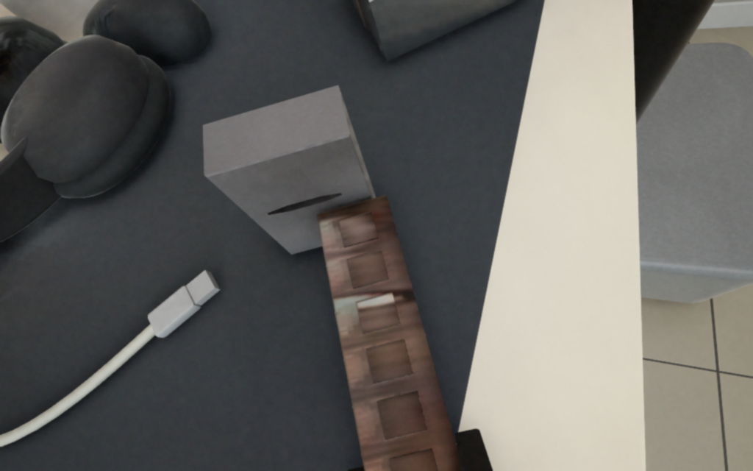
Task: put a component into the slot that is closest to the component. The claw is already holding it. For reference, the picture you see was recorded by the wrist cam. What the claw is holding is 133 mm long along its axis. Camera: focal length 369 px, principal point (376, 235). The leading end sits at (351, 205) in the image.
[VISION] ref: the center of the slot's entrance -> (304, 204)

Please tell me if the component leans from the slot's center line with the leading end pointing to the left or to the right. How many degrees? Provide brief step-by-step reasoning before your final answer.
Leading end at (351, 205)
50 mm back along its center line: (381, 335)
If it were straight, that would be at (379, 335)
The difference has a component of 2.2 px to the right
At about 3.02 px/mm, that's 2.2 / 3.02 = 0.7 mm
Its tail end leans asin(0.7 / 50) = 1° that way, so its leading end points to the left
Answer: left, 1°

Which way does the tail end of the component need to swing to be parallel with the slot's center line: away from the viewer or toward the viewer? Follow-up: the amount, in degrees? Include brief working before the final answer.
Leading end at (351, 205)
50 mm back along its center line: (381, 335)
If it were straight, that would be at (379, 335)
The difference has a component of 0.5 px away from the viewer
At about 0.55 px/mm, that's 0.5 / 0.55 = 0.9 mm
Its tail end leans asin(0.9 / 50) = 1° that way, so its leading end points toward the viewer
Answer: toward, 1°

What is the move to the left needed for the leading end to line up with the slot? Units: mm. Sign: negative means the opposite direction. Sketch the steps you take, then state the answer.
Leading end at (351, 205), slot at (304, 204)
Gap along the axis ≈ 1.7 mm
Pushed straight in, it lands at (350, 201)
Its miss has a component of 45.9 px to the right
Scale that way ≈ 2.66 px/mm
Offset = 45.9 / 2.66 = 17.3 mm
Answer: 17.3

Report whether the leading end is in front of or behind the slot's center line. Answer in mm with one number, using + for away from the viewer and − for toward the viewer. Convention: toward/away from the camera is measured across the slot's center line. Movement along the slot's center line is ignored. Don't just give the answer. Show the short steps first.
Leading end at (351, 205), slot at (304, 204)
Gap along the axis ≈ 1.7 mm
Pushed straight in, it lands at (350, 201)
Its miss has a component of 5.2 px away from the viewer
Scale that way ≈ 1.35 px/mm
Offset = 5.2 / 1.35 = 3.9 mm
Answer: 3.9

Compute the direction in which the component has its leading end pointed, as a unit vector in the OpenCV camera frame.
[-0.23, -0.89, 0.39]

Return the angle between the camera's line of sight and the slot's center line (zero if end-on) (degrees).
59°

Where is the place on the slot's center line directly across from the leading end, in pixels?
(305, 208)
